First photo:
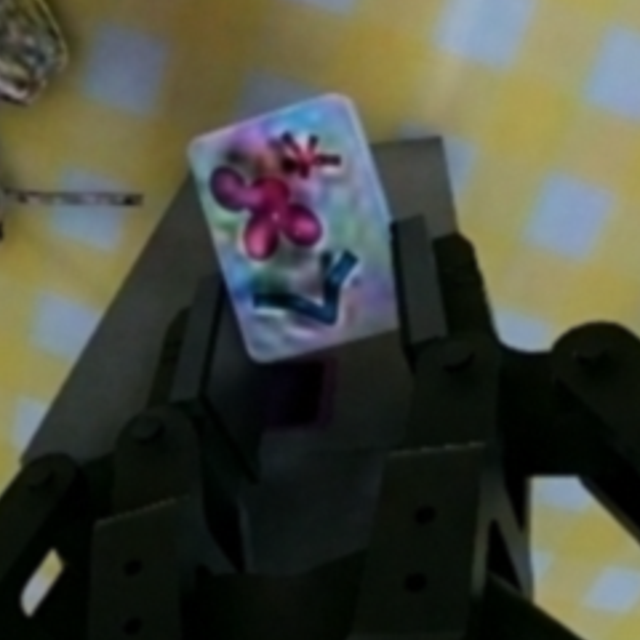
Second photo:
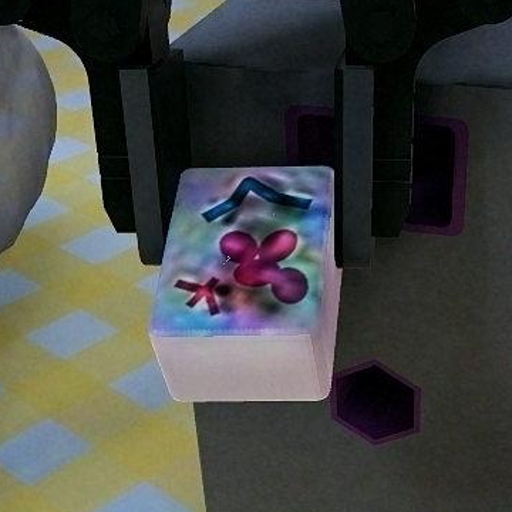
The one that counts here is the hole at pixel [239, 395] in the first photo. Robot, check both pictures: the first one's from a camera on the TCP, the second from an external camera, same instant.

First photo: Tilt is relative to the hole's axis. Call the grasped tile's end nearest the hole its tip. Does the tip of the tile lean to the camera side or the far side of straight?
It leans to the camera side, by 20°.
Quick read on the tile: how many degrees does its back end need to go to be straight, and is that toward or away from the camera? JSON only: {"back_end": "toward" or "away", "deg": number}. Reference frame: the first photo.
{"back_end": "toward", "deg": 20}
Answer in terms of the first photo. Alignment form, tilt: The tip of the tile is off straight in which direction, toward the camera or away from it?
The tip is off straight by 20° toward the camera.
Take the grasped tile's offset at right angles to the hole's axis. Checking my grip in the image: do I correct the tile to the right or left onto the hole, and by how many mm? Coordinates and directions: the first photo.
Left, 20.5 mm
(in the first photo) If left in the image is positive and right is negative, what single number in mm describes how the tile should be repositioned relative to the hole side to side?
+20.5 mm
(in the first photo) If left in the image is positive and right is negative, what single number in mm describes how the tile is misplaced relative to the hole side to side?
-20.5 mm
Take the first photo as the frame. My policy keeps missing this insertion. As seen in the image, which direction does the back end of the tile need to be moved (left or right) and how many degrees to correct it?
Right, 7 degrees
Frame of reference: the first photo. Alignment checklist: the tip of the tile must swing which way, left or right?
left
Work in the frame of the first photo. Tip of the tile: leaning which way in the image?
Right
